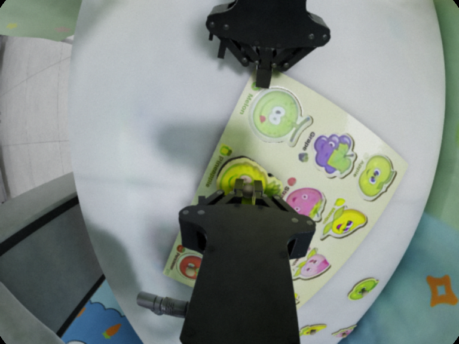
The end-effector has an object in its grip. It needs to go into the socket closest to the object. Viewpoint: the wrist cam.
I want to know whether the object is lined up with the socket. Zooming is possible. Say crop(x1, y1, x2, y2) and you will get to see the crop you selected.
crop(190, 100, 320, 230)
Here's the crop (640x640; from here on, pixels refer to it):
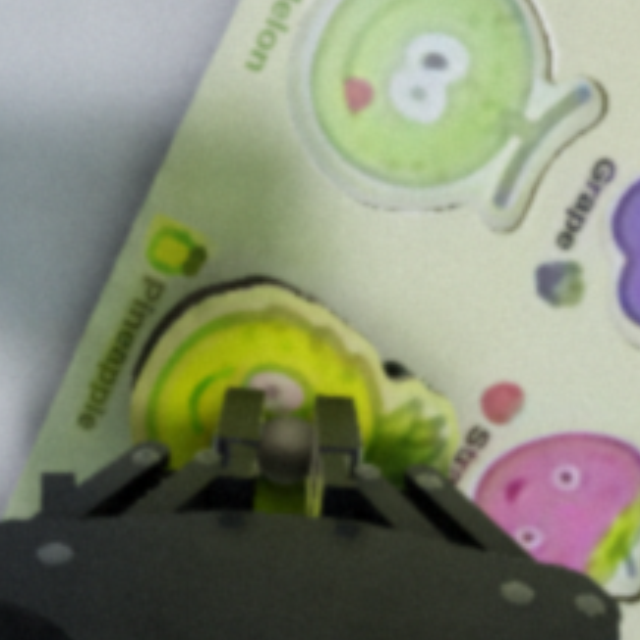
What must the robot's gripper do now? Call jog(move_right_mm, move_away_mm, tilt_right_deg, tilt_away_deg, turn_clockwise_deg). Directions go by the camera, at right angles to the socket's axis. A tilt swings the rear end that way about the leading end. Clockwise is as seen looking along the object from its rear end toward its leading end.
jog(-2.4, 1.3, 0, 2, 0)
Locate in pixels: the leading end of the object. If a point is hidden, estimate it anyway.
(294, 431)
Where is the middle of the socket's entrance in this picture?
(282, 415)
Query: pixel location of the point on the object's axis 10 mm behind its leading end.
(294, 447)
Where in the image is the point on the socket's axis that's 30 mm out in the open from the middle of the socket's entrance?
(281, 470)
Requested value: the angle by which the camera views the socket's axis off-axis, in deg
19
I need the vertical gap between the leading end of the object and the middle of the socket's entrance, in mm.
13.2
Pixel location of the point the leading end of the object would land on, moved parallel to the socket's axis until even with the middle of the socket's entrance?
(293, 408)
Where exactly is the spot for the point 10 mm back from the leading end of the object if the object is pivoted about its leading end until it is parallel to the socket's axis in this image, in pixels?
(294, 449)
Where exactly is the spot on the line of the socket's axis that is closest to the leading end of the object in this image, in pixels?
(282, 437)
